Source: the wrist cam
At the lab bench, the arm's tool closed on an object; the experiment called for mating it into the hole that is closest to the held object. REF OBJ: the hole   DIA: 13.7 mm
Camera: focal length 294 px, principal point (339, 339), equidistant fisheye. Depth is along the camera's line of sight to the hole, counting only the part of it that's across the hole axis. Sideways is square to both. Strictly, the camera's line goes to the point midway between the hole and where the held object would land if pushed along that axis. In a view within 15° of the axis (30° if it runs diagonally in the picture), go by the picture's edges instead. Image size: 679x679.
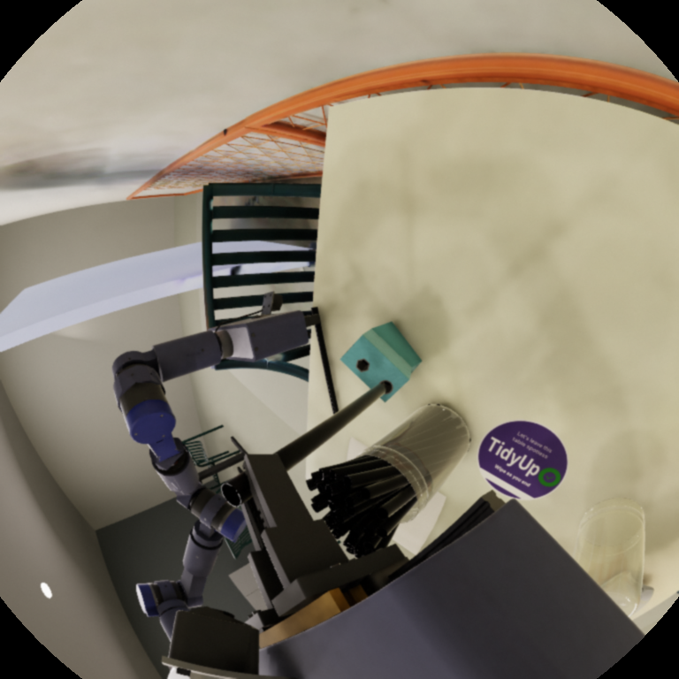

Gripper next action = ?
Tilt the object's rear end 10° right, pivoting on its leading end. Move the object 4.0 mm right and 6.4 mm away from the camera. Then push it straight in.
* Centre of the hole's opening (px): (385, 387)
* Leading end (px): (380, 389)
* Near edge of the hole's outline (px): (388, 381)
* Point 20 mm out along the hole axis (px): (382, 393)
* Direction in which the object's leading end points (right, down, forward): [0.43, -0.08, 0.90]

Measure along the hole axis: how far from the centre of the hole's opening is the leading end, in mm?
Hard to tell at this size: about 22 to 55 mm. A closer look would settle it.
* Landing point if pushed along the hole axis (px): (384, 380)
